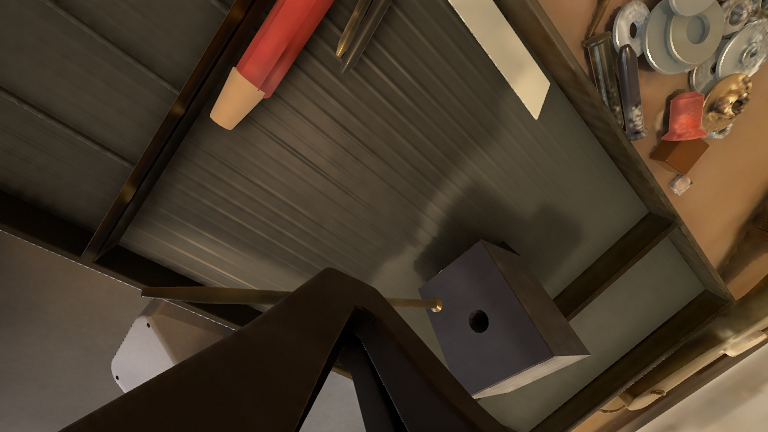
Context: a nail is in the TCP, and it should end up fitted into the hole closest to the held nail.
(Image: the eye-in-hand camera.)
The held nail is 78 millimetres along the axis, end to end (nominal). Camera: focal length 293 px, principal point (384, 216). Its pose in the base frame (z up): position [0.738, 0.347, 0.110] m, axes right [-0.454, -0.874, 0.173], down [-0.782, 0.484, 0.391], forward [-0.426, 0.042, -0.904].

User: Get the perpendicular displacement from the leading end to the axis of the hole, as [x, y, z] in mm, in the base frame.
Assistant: [-0.8, -4.7, 9.3]
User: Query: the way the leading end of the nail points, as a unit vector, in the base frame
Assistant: [-0.79, -0.42, -0.45]
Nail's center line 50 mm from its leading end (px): (312, 299)
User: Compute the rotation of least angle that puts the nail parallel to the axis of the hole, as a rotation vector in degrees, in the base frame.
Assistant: [-5, 7, 3]
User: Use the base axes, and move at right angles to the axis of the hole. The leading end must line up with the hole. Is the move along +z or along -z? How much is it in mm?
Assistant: +z, 9.3 mm
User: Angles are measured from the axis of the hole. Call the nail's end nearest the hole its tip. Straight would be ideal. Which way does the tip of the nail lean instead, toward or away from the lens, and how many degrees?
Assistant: Away from the lens, 8°
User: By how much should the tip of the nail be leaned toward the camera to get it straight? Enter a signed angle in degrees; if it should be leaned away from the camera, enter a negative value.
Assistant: 8°
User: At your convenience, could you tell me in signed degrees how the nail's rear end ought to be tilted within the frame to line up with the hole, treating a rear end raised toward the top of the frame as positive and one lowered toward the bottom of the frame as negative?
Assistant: +3°
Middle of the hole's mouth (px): (478, 321)
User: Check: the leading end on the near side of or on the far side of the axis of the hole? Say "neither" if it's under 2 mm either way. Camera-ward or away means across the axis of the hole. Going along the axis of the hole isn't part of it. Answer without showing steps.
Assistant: Far side
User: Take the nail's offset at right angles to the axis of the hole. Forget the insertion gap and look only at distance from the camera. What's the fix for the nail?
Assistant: Move it toward the camera.
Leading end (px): (437, 304)
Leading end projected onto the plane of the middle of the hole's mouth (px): (453, 306)
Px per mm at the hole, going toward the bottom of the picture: 3.3
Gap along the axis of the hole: 8.7 mm
